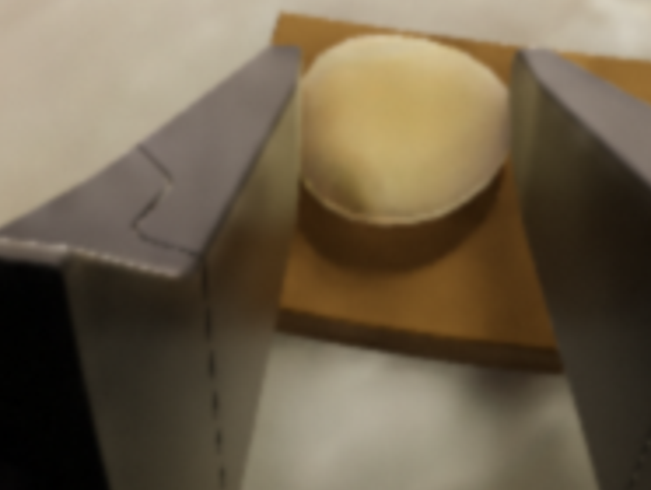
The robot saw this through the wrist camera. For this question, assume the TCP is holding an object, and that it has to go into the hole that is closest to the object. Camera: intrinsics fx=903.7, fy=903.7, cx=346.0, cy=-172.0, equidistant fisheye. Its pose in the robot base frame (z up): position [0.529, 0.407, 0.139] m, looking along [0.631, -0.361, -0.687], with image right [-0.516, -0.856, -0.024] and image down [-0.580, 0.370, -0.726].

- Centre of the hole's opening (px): x=393, y=174
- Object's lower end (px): x=398, y=144
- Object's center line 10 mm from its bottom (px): x=404, y=95
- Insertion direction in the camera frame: [0.02, 0.73, 0.69]
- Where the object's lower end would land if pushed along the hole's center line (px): x=396, y=191
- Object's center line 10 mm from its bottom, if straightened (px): x=400, y=106

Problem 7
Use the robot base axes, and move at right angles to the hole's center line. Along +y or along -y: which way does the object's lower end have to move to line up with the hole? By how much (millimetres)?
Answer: -y, 1 mm

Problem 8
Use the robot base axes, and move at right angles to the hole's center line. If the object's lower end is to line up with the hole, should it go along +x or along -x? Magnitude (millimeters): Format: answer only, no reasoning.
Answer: +x, 2 mm

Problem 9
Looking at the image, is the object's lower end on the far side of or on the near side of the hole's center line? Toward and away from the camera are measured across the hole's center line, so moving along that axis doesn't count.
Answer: Near side

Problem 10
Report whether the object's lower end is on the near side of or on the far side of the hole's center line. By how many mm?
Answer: Near side, 3 mm

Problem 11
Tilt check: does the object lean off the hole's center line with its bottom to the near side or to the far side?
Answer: Near side

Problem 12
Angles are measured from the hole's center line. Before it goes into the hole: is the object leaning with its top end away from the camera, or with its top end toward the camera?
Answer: away

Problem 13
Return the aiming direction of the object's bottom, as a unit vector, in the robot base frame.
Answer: [-0.11, 0.13, -0.99]

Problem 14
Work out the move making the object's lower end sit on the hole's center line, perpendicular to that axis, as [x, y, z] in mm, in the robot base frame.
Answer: [2.5, -1.1, 0.0]

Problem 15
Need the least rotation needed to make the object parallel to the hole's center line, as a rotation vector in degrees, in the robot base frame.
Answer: [-7, -7, 0]

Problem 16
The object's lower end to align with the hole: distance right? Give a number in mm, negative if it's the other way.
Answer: -1

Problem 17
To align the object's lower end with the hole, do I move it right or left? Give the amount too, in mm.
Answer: Left, 1 mm
